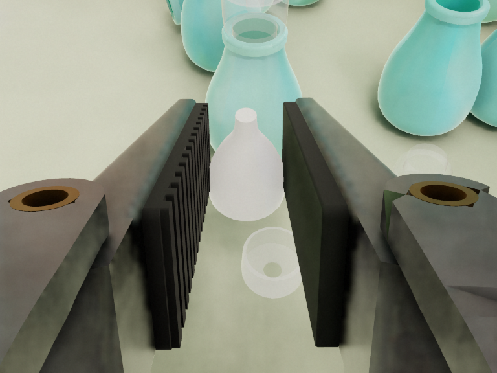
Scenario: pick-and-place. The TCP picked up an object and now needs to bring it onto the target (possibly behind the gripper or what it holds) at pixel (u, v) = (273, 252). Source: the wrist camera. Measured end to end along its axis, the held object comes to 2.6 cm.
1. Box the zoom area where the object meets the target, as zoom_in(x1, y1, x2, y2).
zoom_in(120, 30, 400, 310)
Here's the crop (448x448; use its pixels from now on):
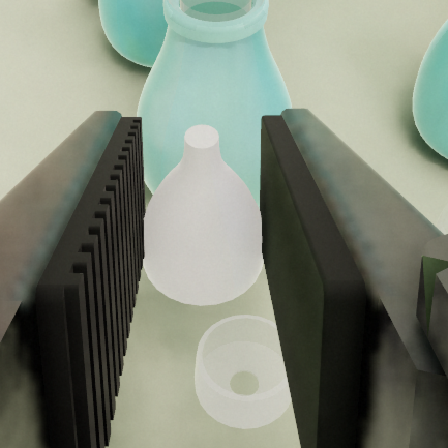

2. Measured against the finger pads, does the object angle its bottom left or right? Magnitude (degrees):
0°

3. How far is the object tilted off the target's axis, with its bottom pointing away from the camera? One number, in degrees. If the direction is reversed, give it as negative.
1
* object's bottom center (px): [203, 256]
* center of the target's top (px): [246, 355]
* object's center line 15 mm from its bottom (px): [202, 192]
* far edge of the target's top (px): [247, 313]
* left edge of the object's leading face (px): [141, 253]
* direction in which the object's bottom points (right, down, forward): [0.00, 0.62, 0.78]
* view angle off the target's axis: 31°
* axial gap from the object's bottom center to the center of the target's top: 29.0 mm
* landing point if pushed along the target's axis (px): [203, 351]
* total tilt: 1°
